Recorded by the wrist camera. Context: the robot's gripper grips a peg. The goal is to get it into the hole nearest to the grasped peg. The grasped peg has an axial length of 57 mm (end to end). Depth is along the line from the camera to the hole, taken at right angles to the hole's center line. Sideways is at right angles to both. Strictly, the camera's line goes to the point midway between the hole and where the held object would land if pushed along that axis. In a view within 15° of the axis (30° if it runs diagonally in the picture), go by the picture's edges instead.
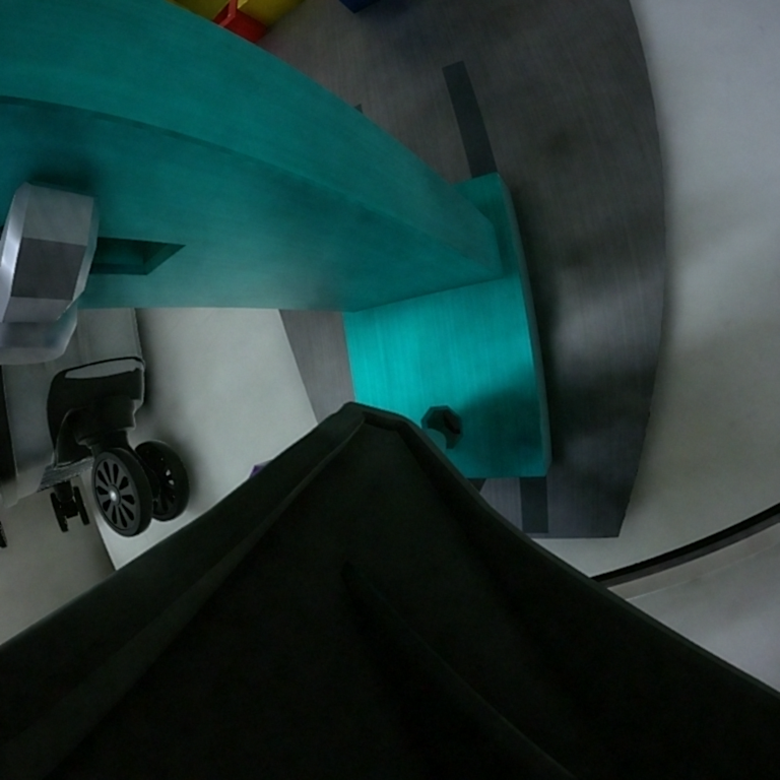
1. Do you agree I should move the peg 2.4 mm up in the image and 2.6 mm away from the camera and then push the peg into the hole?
No. That move goes the wrong way. Move the peg 2.4 mm up in the image and 2.6 mm toward the camera. Then push it straight in.
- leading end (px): (437, 440)
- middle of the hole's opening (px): (441, 427)
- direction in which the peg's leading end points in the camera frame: [0.49, -0.11, 0.86]
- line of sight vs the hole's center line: 26°
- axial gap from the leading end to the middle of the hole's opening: 0.6 mm
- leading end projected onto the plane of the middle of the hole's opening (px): (438, 440)
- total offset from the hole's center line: 3.5 mm
